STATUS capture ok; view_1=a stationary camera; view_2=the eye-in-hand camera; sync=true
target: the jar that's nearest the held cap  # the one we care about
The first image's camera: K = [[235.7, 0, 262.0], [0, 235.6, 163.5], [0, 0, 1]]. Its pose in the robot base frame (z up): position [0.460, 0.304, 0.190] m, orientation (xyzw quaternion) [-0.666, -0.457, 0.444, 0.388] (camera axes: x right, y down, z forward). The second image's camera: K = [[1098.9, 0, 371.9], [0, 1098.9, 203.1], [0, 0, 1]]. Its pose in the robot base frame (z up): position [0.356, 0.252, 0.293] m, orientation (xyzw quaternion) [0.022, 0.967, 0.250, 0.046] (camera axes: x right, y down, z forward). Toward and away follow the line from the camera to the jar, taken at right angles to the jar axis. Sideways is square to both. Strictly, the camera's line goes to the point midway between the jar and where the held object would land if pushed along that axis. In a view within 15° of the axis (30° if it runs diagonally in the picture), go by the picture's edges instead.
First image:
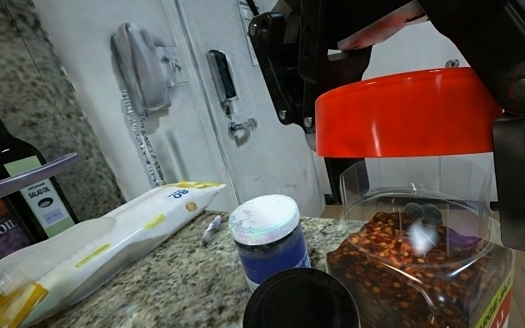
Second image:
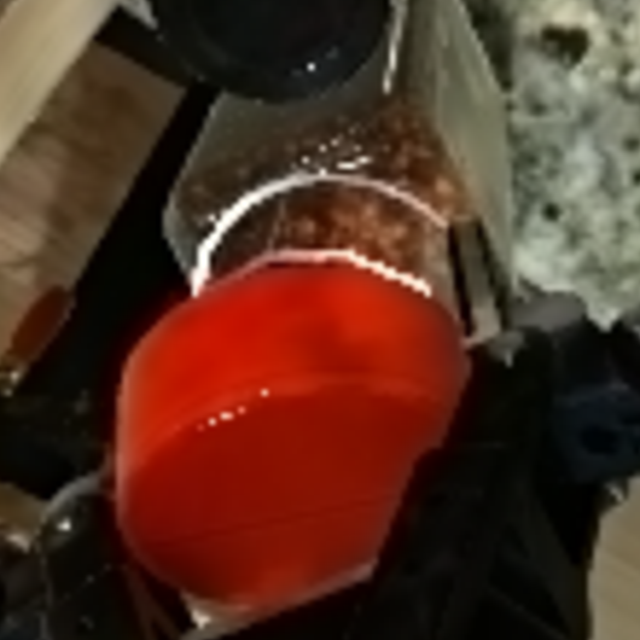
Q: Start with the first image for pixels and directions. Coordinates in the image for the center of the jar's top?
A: [404, 174]

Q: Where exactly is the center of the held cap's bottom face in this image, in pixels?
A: [394, 152]

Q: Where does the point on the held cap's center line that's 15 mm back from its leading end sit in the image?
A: [393, 111]

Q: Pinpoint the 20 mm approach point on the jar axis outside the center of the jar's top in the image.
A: [401, 125]

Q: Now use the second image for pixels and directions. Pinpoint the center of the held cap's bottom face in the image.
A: [300, 393]

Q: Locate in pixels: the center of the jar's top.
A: [323, 373]

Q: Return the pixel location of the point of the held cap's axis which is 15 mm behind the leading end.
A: [309, 471]

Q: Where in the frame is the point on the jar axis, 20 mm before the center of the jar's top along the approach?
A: [308, 453]

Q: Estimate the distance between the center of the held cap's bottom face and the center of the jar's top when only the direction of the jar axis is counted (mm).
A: 11.5

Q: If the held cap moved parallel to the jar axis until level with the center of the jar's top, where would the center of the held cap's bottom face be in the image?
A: [309, 349]

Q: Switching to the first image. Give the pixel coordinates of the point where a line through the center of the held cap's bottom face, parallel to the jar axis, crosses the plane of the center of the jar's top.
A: [396, 179]

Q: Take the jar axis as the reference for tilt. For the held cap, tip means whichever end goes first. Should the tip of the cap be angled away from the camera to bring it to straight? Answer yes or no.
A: yes

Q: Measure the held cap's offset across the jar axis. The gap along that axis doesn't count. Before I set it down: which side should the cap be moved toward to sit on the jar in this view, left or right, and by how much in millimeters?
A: Right, 2.8 millimeters

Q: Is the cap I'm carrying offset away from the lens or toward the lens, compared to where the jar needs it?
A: It's offset toward the lens.

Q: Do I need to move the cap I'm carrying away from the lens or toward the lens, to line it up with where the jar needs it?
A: I need to move it away from the lens.

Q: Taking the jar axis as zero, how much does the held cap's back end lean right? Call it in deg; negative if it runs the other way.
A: 3

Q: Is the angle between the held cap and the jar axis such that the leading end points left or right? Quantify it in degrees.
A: 3° left

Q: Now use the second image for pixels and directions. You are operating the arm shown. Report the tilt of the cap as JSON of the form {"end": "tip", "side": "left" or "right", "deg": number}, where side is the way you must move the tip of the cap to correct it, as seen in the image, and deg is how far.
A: {"end": "tip", "side": "right", "deg": 14}

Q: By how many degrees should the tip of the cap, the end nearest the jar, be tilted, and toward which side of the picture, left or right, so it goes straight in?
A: 14° to the right
